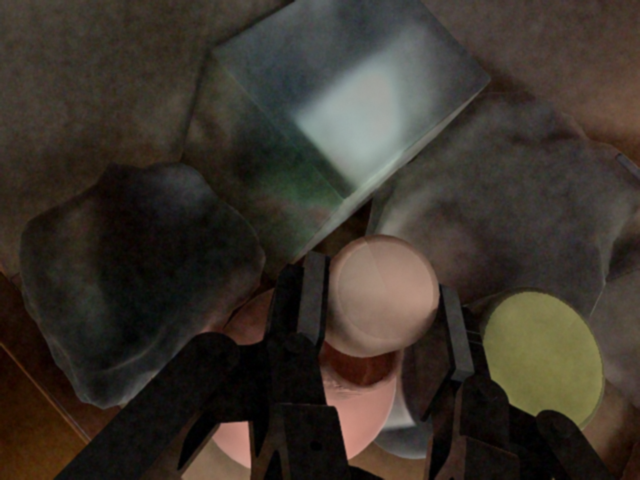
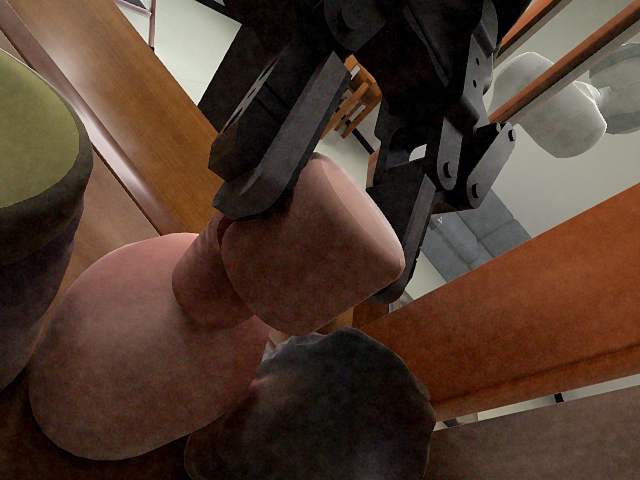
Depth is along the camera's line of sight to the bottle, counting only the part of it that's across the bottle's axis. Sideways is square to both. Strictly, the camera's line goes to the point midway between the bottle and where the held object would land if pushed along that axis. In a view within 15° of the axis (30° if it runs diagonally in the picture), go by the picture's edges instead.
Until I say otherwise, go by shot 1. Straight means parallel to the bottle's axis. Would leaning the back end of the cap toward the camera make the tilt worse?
Yes
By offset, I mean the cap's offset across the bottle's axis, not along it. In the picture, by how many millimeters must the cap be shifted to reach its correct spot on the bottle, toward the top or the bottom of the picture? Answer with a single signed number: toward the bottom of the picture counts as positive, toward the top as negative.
+11.1 mm
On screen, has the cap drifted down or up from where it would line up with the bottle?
Up
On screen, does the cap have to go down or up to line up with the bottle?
Down
